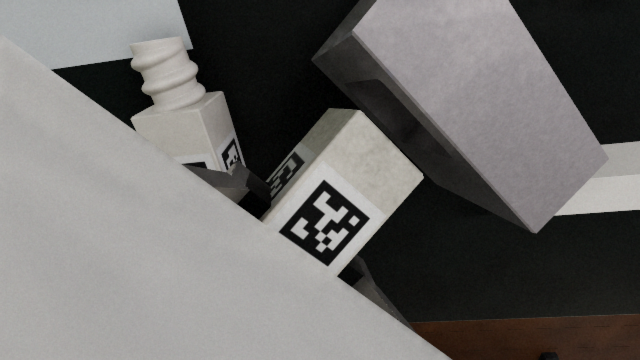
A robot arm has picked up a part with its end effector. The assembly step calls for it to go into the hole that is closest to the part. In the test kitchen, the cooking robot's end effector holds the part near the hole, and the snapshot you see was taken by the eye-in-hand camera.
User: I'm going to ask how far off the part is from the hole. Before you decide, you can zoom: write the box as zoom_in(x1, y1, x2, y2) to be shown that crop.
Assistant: zoom_in(200, 0, 480, 280)
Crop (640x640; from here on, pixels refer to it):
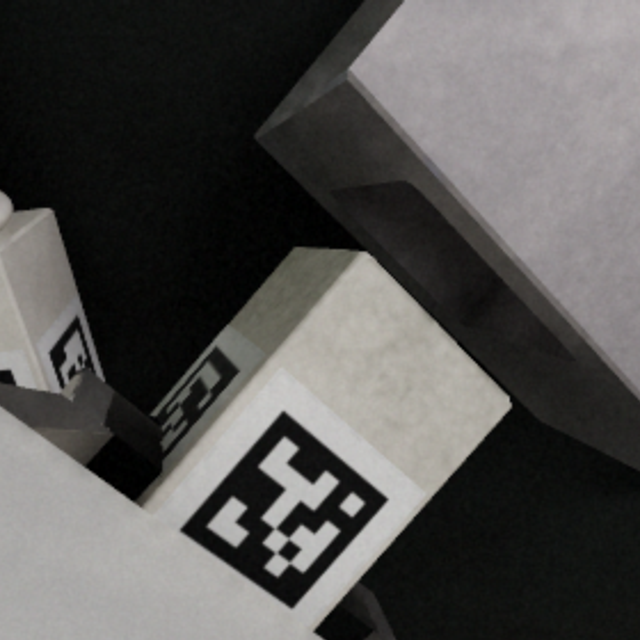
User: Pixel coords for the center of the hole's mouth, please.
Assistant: (440, 268)
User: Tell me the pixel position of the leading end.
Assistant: (396, 316)
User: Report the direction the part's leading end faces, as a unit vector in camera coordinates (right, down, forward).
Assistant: [0.65, -0.76, -0.04]
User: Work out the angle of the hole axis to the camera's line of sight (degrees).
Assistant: 77°
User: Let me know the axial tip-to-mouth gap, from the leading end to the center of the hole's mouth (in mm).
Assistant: 9.1 mm
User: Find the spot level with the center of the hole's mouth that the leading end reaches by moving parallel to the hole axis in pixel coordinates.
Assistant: (438, 268)
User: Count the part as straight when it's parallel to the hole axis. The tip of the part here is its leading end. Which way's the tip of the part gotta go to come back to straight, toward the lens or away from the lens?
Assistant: Toward
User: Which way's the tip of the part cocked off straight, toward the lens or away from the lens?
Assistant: Away
